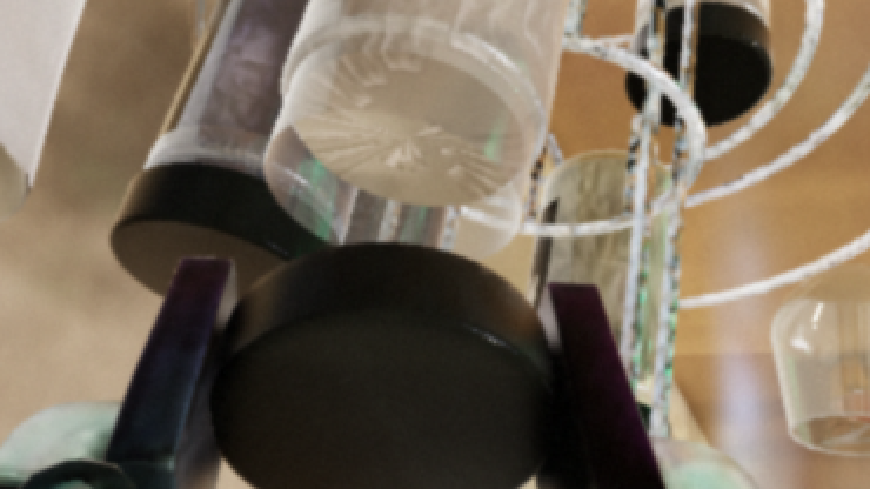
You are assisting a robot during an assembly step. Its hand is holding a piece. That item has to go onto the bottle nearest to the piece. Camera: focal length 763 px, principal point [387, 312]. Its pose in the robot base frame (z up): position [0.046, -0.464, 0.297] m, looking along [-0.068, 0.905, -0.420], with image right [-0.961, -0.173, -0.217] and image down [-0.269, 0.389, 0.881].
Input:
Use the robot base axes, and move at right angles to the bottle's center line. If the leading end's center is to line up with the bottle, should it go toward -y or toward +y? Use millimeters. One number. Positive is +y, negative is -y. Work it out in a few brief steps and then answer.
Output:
Move to the right ≈ -5.2 mm, along [-1.00, -0.06, 0.00]
Move away from the viewer ≈ -1.9 mm, along [-0.06, 1.00, 0.00]
y: -5.2 × -0.06 + -1.9 × 1.0 = -1.6 mm
Answer: -1.6
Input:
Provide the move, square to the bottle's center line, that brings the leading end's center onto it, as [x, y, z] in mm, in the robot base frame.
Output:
[5.3, -1.6, 0.0]
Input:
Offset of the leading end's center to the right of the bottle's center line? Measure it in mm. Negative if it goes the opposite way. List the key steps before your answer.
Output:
Leading end at [385, 366], bottle at [406, 138]
Gap along the axis ≈ 37.4 mm
Pushed straight on, it lands at [436, 154]
Its miss has a component of 32.4 px to the right
Scale that way ≈ 6.28 px/mm
Offset = 32.4 / 6.28 = 5.2 mm
Answer: 5.2
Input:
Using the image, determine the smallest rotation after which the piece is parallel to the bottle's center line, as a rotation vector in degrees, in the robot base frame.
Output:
[-22, 7, 0]
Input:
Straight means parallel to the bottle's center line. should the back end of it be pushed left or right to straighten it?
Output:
left
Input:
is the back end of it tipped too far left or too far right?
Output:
right
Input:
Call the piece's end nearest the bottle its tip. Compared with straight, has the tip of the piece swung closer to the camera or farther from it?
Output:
farther
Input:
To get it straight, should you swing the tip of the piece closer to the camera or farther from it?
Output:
closer
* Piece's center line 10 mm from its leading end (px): [383, 423]
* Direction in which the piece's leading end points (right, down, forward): [0.02, -0.70, 0.72]
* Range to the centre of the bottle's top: 12.4 cm
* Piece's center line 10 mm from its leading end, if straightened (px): [368, 434]
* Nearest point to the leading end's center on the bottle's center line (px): [350, 352]
